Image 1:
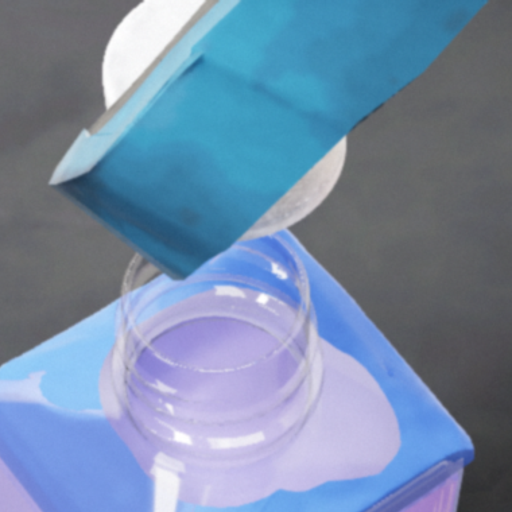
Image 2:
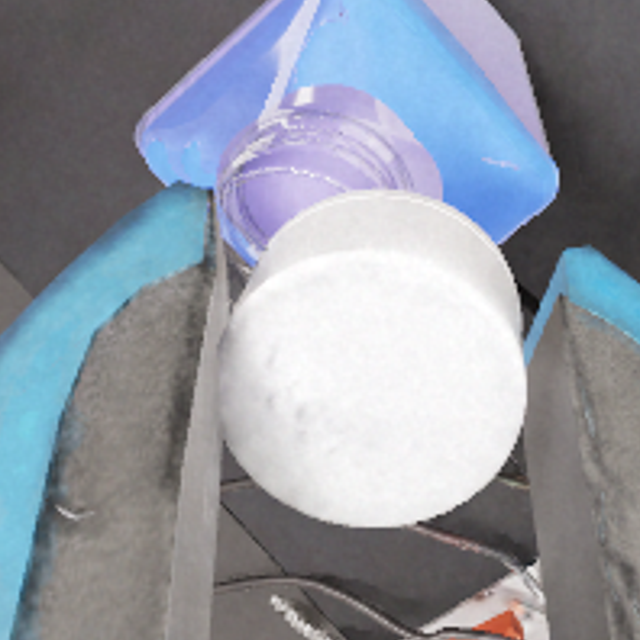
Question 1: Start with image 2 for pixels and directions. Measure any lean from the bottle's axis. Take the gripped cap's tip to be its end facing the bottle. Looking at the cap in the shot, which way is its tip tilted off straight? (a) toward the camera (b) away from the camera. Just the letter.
b

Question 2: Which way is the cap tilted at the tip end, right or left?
Right

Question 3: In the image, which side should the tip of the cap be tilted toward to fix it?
Left

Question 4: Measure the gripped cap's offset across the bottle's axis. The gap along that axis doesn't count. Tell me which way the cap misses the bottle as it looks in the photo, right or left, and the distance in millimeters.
Right, 16.2 millimeters

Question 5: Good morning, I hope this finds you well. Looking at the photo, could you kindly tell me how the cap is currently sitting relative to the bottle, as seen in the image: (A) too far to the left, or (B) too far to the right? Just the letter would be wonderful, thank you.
B
